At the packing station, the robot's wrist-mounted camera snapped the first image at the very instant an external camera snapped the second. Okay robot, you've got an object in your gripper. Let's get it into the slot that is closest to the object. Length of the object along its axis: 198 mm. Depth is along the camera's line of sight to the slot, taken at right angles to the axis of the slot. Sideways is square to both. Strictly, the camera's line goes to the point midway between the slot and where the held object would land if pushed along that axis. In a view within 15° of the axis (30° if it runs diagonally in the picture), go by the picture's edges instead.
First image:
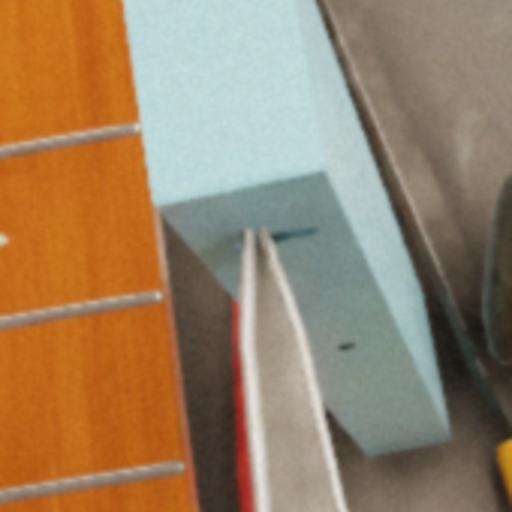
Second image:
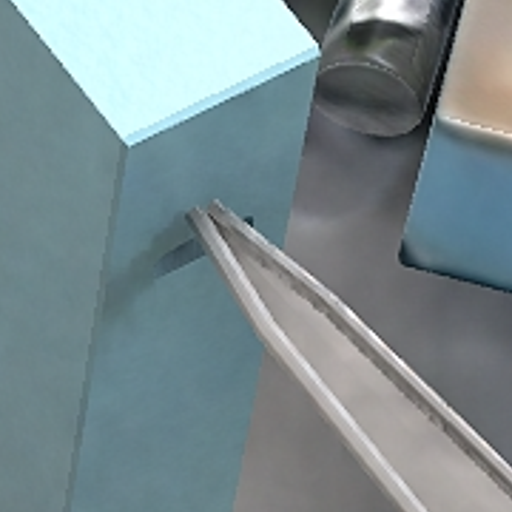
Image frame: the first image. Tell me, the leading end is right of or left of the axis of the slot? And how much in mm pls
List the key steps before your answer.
Leading end at [254, 230], slot at [276, 237]
Gap along the axis ≈ 0.5 mm
Pushed straight in, it lands at [253, 225]
Its miss has a component of 20.3 px left
Scale that way ≈ 10.25 px/mm
Offset = 20.3 / 10.25 = 2.0 mm
Answer: 2.0 mm left

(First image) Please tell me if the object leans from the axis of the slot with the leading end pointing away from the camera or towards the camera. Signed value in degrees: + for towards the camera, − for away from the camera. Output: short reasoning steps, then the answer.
Leading end at [254, 230]
20 mm back along its center line: [286, 429]
If it were straight, that would be at [288, 434]
The difference has a component of 4.3 px towards the camera
At about 2.02 px/mm, that's 4.3 / 2.02 = 2.1 mm
Its back end leans asin(2.1 / 20) = 6° that way, so its leading end points away from the camera
Answer: -6

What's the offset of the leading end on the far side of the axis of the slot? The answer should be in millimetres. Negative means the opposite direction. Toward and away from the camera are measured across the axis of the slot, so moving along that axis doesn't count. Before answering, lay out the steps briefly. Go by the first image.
The first image: leading end at [254, 230], slot at [276, 237]
The second image: leading end at [200, 209], slot at [204, 243]
Let g be the gap along the axis, d the offset away from the first image's camera, and s the offset to the right in the first image
s ≈ -2.0 mm
In the first image it looks -1.1 mm out along the axis: 0.95 g + 0.3 d = -1.1
In the second image it looks 1.3 mm across the axis (right is positive): -0.57 d + 0.82 s = 1.3
Solving: g = 0.5 mm, d = -5.2 mm
Answer: -5.2
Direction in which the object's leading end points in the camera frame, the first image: [-0.16, -0.89, 0.43]
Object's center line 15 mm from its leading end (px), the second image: [329, 349]
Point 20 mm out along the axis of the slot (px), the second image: [369, 450]
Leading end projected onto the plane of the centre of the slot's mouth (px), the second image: [196, 205]
